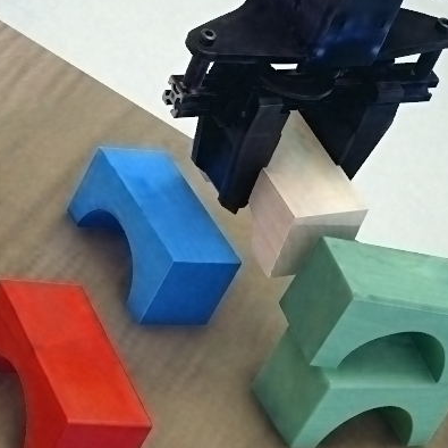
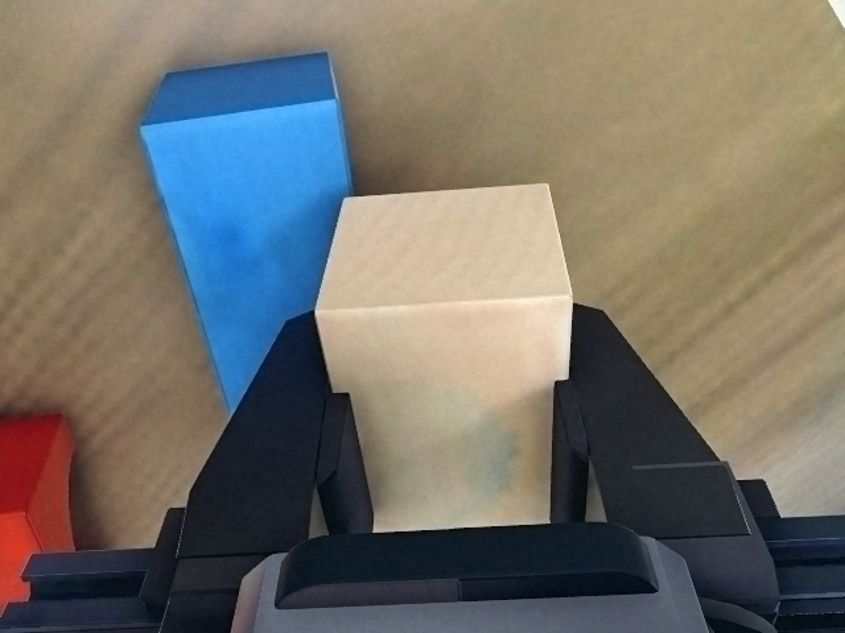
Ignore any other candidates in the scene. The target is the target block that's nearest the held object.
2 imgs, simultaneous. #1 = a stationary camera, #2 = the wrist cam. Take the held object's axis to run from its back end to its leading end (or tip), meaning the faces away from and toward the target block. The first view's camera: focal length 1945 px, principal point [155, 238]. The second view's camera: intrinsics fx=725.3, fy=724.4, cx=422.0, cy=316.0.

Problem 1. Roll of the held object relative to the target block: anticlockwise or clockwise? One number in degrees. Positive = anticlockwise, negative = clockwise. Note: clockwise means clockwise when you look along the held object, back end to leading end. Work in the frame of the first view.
0
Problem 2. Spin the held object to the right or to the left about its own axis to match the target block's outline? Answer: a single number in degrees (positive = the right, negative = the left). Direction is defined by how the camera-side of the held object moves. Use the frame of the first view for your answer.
0
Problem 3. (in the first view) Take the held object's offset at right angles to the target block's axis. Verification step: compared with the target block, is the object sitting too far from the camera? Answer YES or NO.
YES
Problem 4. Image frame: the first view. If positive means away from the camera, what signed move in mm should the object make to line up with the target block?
-11.0 mm
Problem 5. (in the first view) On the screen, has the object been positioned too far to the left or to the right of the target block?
It has been positioned too far to the right.
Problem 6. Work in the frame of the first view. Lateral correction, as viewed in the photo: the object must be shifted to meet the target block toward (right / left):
Left
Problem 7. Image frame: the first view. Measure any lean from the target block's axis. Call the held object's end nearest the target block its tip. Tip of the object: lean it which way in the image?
Left
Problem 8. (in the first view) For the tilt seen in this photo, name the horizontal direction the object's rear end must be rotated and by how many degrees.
Right, 5°
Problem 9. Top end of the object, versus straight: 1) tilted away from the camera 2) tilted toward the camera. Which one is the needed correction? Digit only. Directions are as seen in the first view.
1
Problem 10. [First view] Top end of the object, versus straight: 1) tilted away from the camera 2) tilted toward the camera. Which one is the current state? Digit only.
2
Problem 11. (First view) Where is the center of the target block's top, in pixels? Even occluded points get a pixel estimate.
[169, 203]
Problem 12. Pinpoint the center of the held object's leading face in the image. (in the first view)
[263, 210]
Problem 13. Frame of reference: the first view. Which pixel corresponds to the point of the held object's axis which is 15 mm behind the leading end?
[277, 178]
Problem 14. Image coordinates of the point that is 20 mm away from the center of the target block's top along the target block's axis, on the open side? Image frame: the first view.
[195, 157]
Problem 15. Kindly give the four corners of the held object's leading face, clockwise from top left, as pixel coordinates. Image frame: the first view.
[187, 153], [259, 145], [342, 268], [267, 279]
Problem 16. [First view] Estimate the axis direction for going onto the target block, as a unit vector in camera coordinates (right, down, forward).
[-0.42, 0.75, 0.52]
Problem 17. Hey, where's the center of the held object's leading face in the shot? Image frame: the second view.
[457, 349]
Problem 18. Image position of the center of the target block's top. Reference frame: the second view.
[279, 282]
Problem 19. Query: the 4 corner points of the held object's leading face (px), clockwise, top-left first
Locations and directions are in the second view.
[342, 196], [548, 181], [543, 464], [390, 471]
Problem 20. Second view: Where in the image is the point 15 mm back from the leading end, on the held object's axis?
[459, 411]
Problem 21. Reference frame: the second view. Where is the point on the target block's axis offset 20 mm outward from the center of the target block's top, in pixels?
[279, 352]
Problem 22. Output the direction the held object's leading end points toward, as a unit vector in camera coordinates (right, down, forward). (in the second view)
[0.02, -0.61, 0.79]
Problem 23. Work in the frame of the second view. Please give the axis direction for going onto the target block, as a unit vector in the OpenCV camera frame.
[-0.16, -0.55, 0.82]
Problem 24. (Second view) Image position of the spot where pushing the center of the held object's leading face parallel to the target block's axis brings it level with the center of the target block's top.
[446, 318]
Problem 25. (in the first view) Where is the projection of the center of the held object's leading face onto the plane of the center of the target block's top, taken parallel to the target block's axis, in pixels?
[251, 231]
